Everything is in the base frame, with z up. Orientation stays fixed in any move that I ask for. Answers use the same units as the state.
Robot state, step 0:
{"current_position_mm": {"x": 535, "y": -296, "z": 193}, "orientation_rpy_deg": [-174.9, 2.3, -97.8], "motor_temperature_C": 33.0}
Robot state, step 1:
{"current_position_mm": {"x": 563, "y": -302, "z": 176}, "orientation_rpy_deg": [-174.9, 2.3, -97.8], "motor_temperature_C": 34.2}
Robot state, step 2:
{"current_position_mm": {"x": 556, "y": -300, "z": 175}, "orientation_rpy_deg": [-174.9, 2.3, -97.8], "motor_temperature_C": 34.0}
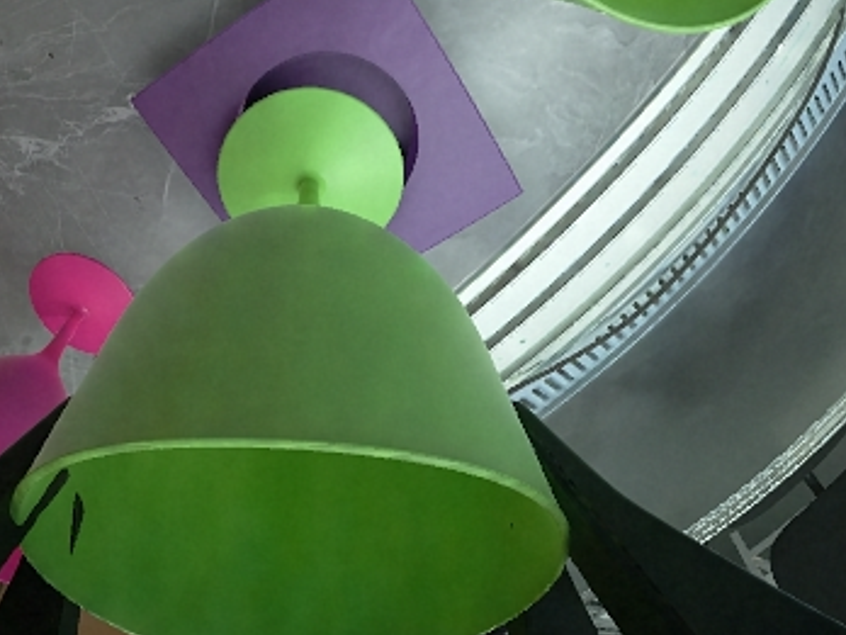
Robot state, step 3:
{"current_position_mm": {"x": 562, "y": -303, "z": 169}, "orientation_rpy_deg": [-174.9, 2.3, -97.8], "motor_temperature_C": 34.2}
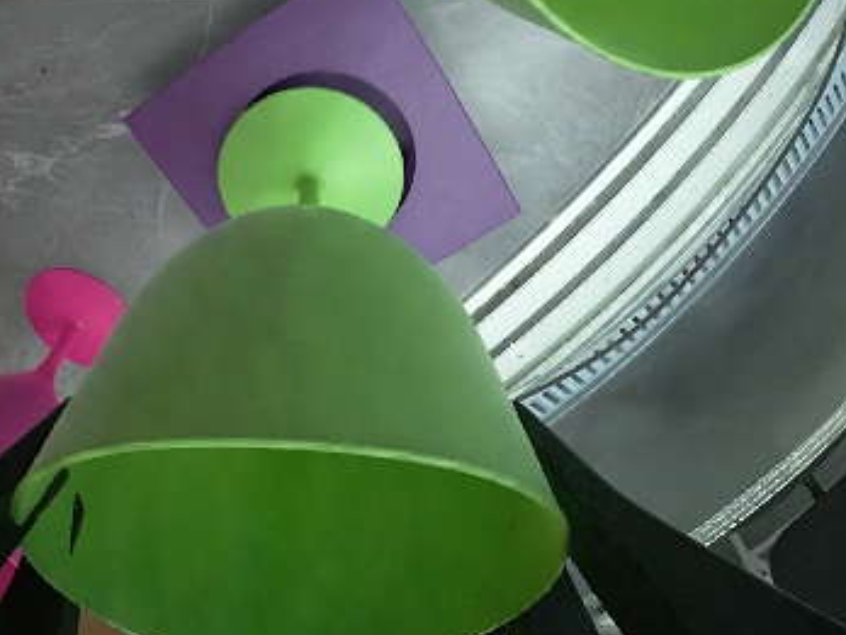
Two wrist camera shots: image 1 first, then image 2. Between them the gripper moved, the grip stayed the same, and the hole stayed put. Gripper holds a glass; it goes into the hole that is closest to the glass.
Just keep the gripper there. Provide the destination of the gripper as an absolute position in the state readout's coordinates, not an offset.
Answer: {"x": 562, "y": -303, "z": 169}

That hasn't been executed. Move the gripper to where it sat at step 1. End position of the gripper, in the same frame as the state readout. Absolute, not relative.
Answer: {"x": 563, "y": -302, "z": 176}
